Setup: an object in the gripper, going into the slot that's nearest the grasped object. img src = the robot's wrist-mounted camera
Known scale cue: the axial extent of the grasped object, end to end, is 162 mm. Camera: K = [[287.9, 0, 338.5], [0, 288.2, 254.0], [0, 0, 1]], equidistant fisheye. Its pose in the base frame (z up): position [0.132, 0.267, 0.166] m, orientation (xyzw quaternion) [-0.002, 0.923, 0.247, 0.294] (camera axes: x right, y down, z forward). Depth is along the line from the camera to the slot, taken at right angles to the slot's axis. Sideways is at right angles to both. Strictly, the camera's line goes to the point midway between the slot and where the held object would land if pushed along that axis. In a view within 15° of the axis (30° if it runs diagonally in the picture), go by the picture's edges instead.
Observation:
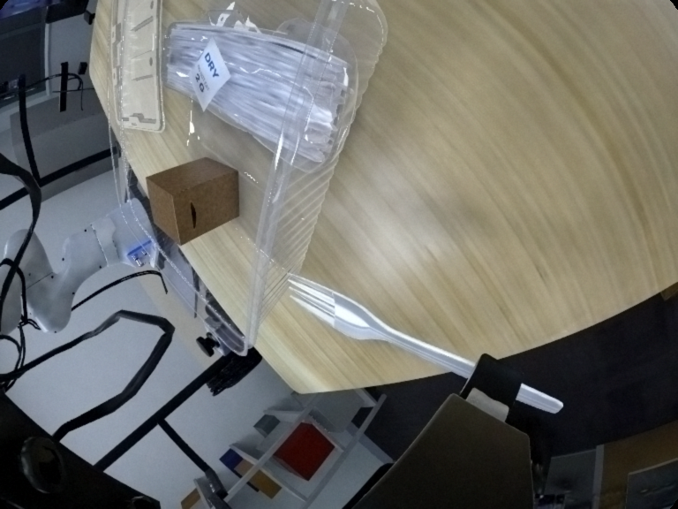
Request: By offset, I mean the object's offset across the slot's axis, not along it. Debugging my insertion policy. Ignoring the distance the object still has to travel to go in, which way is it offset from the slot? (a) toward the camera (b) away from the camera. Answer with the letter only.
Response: a
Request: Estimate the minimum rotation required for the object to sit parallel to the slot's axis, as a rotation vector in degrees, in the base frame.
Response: [-2, -4, -11]
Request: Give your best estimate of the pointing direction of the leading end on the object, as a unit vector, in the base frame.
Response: [0.99, -0.15, -0.08]
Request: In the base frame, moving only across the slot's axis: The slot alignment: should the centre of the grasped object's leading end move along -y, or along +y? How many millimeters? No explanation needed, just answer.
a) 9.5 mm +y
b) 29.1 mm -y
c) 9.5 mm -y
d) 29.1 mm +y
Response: a
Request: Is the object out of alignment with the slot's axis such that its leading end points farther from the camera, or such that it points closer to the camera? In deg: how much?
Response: Farther, 11.3°
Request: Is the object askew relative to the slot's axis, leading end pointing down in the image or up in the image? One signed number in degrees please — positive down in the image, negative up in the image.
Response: 3.2
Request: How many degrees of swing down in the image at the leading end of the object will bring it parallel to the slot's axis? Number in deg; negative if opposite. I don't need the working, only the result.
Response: -3.2
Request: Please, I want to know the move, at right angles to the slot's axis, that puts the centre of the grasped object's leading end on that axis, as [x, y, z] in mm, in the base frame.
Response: [3.3, 9.5, -13.3]
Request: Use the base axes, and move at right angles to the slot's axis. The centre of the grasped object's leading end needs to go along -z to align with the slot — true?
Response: Yes
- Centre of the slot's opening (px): (193, 215)
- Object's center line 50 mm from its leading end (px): (356, 319)
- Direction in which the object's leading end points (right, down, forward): [-0.79, -0.31, 0.52]
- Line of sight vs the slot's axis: 40.1°
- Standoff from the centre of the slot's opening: 126.1 mm
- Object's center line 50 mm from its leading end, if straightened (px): (358, 326)
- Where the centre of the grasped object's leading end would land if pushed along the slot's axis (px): (180, 211)
